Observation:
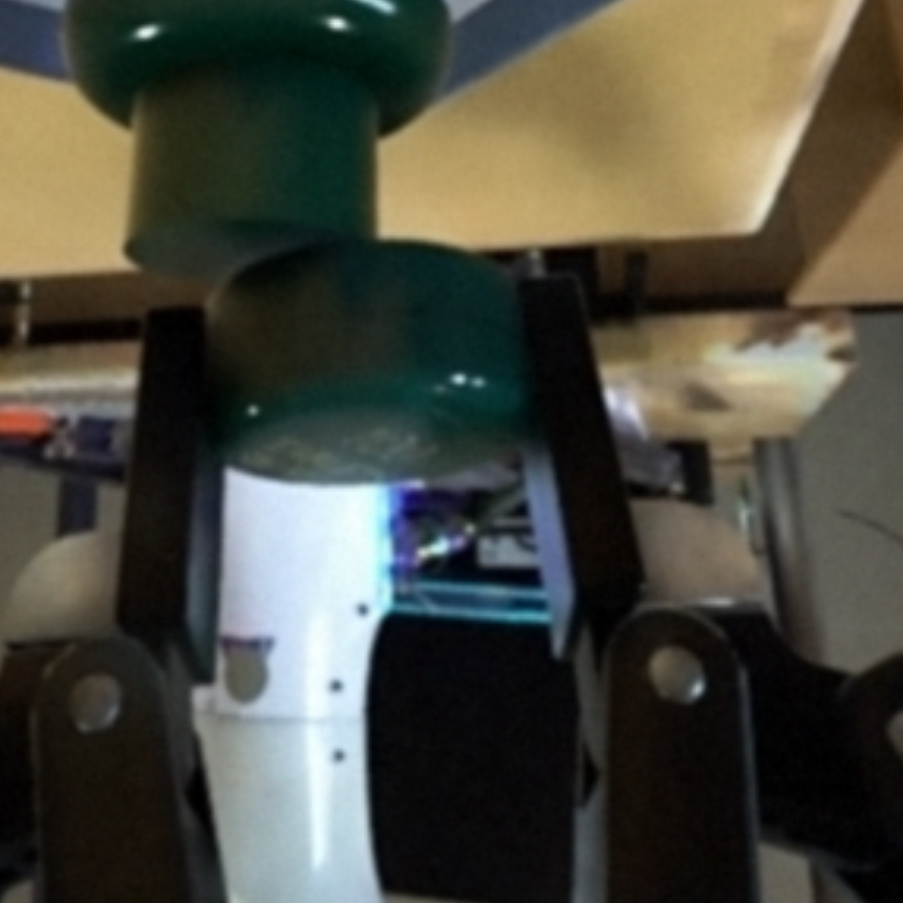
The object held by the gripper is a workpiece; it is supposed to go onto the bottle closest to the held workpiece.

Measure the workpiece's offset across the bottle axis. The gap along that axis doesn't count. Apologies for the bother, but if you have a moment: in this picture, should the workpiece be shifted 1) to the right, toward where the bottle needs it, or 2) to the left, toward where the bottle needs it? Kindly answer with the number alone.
2

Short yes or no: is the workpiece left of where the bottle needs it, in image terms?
No

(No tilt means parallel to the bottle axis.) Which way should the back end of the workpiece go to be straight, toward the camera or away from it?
Away from the camera, by 10°.

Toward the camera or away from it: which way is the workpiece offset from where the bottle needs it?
Away

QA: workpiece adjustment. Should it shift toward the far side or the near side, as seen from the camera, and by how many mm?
Near side, 8.1 mm

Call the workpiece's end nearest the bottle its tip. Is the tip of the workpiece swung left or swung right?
It's swung left.

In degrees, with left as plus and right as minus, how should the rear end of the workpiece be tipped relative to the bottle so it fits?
+3°

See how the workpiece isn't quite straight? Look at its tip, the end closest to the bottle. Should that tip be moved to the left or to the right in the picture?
Right
